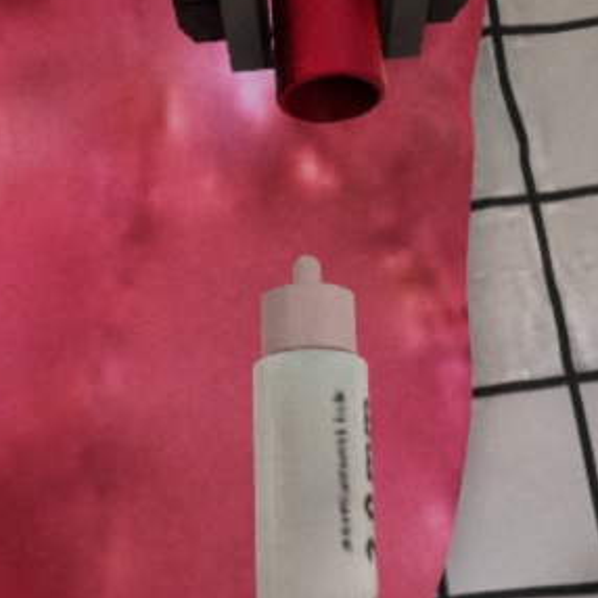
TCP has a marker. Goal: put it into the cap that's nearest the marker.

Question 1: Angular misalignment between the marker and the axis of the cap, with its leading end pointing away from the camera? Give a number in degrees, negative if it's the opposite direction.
-1

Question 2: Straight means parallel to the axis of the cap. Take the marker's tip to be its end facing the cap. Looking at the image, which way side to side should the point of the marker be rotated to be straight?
Left

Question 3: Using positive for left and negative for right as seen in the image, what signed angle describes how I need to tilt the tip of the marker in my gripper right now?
3°

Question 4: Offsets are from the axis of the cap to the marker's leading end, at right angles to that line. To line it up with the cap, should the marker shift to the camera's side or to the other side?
the other side
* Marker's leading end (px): (306, 256)
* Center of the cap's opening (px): (332, 99)
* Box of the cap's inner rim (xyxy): [285, 75, 379, 121]
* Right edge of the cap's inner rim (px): (379, 94)
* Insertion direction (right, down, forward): [-0.08, -0.93, 0.36]
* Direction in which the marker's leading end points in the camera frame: [-0.03, -0.94, 0.34]
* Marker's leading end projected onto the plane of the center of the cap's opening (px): (290, 88)
